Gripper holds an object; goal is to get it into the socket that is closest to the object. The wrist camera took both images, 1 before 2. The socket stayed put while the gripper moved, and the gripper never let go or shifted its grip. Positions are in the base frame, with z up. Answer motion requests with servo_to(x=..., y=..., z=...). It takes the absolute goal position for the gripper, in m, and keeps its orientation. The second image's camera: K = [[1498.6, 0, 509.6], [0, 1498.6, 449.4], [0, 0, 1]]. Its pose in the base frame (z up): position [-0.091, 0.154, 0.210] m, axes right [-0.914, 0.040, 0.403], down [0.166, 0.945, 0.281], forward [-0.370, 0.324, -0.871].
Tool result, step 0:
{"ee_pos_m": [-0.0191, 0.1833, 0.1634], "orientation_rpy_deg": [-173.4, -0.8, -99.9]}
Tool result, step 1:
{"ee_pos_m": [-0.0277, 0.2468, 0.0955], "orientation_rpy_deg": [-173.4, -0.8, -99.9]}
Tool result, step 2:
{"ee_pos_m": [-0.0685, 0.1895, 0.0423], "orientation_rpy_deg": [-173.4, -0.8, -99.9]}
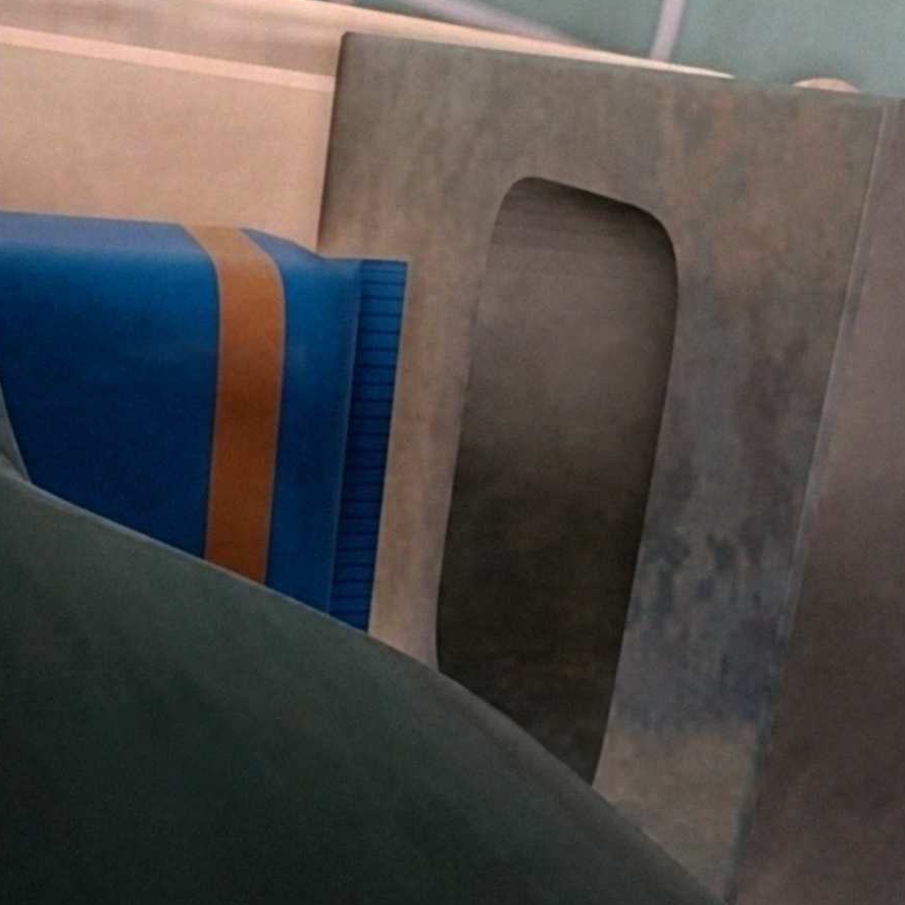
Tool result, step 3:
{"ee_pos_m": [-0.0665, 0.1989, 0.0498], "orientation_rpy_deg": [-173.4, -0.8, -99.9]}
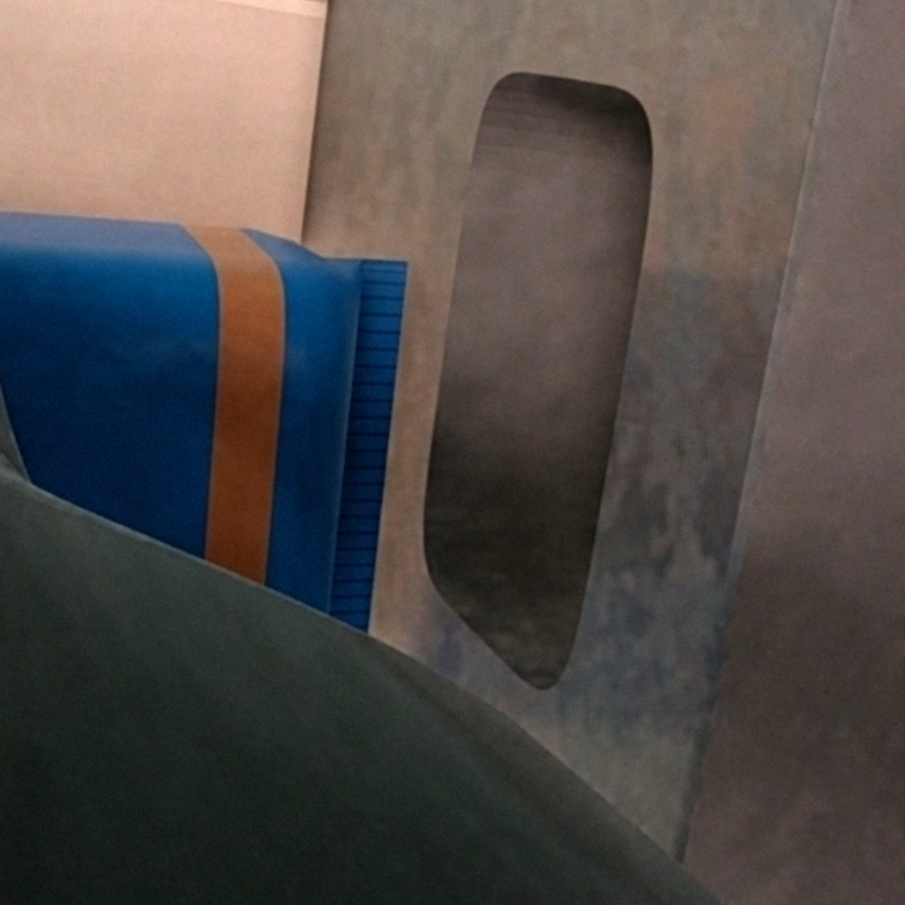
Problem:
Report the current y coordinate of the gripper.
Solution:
0.1989 m
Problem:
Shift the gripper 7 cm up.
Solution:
servo_to(x=-0.0665, y=0.1989, z=0.1198)
